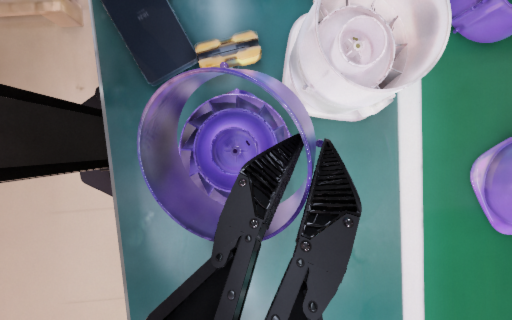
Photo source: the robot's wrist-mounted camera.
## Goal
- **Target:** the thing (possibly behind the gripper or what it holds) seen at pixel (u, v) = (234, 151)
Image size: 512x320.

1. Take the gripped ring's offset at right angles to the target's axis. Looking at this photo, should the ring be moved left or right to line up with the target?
It should be moved left.

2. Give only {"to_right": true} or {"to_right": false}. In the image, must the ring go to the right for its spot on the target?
{"to_right": false}

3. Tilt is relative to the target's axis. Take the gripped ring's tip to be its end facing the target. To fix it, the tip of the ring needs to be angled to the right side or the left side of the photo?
It needs to be angled to the left side.

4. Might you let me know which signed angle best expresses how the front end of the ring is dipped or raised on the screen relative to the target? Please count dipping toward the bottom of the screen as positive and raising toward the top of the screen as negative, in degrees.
-14.6°

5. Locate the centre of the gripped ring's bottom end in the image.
[239, 149]

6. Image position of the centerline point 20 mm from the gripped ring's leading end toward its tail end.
[231, 155]

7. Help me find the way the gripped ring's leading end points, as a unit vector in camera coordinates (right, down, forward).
[0.23, -0.31, 0.92]

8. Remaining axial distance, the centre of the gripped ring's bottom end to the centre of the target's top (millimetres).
Hard to tell when looking along the axis: about 22 to 43 mm. A look from the side would settle it.

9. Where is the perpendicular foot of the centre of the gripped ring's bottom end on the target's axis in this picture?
[231, 151]

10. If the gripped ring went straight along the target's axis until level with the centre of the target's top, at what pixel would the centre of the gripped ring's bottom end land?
[241, 148]
